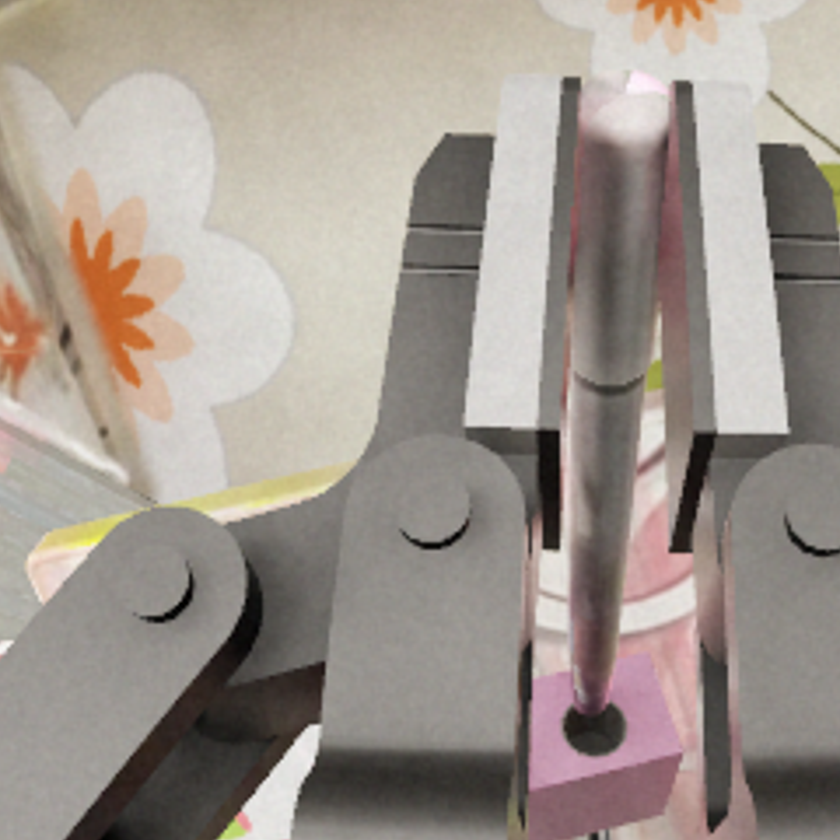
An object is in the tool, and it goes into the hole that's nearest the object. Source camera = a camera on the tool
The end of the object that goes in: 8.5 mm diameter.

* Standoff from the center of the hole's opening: 11 mm
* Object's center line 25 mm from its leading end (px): (592, 658)

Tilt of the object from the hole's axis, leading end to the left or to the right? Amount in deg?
Right, 1.2°

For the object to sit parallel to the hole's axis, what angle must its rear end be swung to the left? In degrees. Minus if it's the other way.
-1.2
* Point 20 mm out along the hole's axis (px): (599, 689)

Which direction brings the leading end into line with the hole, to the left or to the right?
Right
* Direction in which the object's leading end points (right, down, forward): [-0.05, 0.55, 0.83]
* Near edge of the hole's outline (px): (590, 755)
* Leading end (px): (590, 701)
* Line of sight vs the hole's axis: 22.5°
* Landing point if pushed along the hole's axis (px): (587, 722)
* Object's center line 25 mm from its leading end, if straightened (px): (596, 649)

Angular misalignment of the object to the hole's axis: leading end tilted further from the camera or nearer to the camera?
Further

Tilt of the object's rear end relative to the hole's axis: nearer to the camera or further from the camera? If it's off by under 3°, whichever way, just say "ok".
Nearer
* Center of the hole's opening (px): (594, 726)
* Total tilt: 4.6°
